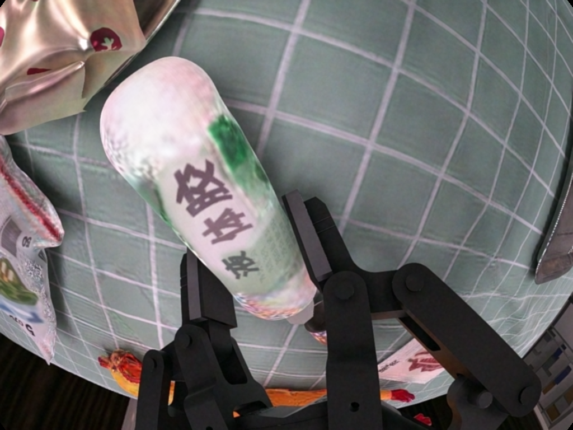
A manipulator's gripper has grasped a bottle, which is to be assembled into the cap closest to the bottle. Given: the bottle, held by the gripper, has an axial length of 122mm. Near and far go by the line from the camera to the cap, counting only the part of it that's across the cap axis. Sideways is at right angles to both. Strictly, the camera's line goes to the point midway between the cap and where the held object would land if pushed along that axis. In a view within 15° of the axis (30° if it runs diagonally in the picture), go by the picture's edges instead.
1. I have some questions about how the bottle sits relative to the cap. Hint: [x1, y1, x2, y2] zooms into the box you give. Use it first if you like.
[230, 230, 400, 400]
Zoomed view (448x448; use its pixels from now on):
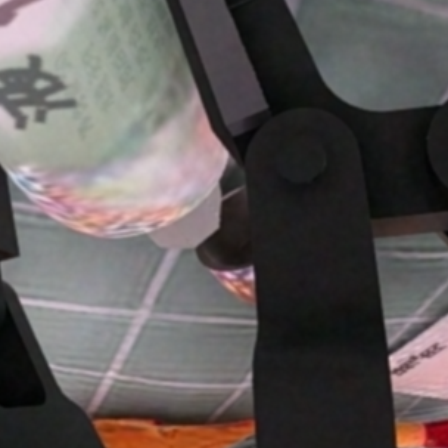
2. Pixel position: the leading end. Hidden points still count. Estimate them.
(185, 208)
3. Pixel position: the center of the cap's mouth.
(243, 226)
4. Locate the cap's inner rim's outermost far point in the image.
(223, 200)
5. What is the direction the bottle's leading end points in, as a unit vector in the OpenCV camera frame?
[0.41, 0.72, 0.56]
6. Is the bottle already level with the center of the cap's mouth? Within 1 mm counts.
no
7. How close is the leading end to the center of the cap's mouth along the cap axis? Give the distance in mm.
13.2 mm
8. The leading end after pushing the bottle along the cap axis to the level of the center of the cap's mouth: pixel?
(211, 243)
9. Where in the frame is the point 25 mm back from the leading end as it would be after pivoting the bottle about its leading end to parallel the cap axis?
(125, 125)
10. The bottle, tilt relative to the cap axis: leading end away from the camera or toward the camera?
away
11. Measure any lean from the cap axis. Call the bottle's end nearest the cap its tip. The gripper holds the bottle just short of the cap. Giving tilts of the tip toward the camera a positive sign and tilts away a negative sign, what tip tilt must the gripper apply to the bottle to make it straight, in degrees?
+9°
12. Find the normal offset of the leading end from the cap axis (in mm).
7.4
